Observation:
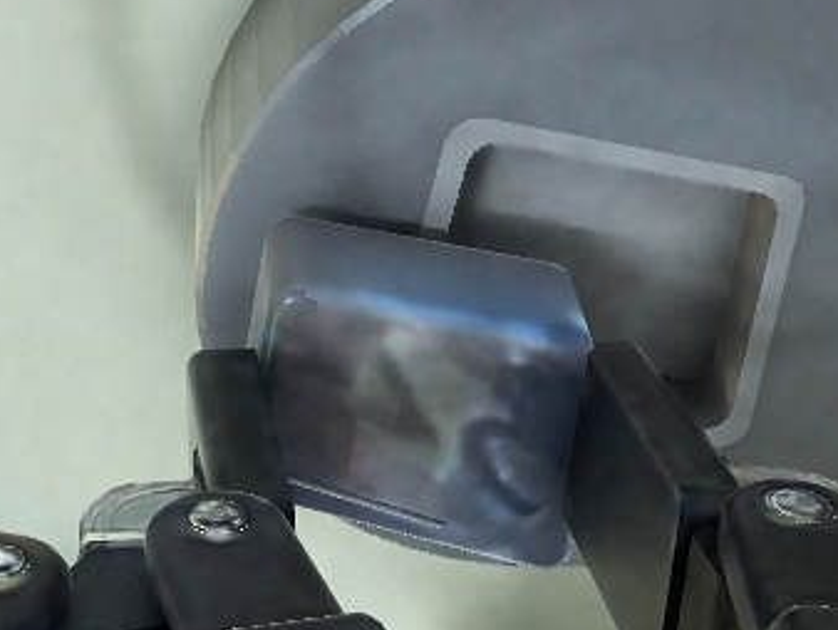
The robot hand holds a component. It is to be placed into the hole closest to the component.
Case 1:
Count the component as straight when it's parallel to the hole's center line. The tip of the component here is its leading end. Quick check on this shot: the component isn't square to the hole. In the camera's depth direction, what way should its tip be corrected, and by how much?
Toward the camera, 2.8°

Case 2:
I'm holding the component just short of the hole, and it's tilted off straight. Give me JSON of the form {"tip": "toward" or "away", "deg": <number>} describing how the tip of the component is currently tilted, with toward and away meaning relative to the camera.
{"tip": "away", "deg": 2.8}

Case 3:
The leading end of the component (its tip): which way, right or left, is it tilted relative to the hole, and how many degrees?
Left, 1.6°
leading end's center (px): (415, 358)
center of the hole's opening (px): (607, 297)
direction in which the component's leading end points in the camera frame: [0.01, -0.63, 0.78]
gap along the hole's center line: 4.9 mm
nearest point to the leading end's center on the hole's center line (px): (615, 323)
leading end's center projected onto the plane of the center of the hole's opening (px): (411, 331)
